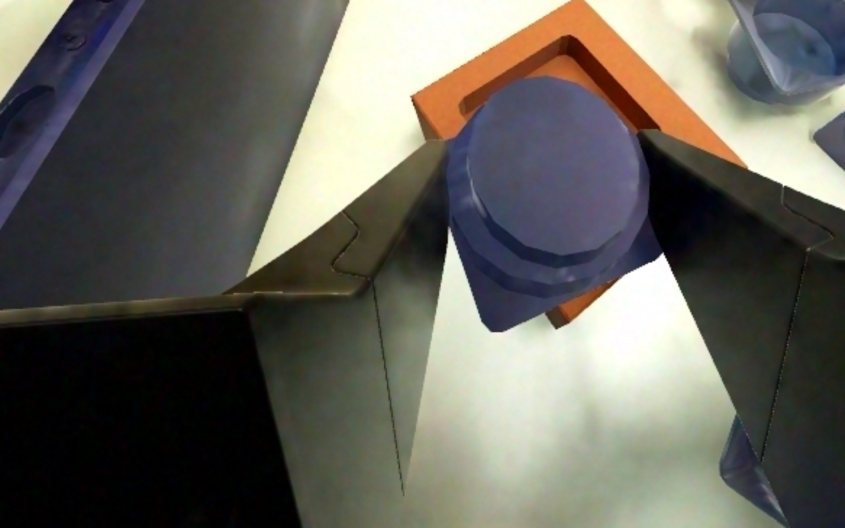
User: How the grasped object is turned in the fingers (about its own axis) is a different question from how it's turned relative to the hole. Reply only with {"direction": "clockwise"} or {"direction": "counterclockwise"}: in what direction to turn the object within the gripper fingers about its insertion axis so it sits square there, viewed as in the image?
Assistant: {"direction": "clockwise"}
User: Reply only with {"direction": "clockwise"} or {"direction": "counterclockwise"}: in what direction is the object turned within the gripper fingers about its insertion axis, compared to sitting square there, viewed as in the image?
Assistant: {"direction": "counterclockwise"}
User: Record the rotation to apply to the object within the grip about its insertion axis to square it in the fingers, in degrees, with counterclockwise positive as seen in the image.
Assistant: -19°
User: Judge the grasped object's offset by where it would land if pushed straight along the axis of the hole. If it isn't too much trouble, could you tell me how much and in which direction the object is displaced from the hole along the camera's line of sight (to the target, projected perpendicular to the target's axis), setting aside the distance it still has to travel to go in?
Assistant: 27.9 mm toward the camera
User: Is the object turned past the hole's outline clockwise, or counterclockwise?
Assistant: clockwise
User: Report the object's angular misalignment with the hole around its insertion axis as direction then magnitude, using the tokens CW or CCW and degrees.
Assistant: CW 14
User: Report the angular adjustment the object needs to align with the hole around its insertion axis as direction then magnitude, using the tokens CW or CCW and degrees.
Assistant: CCW 14
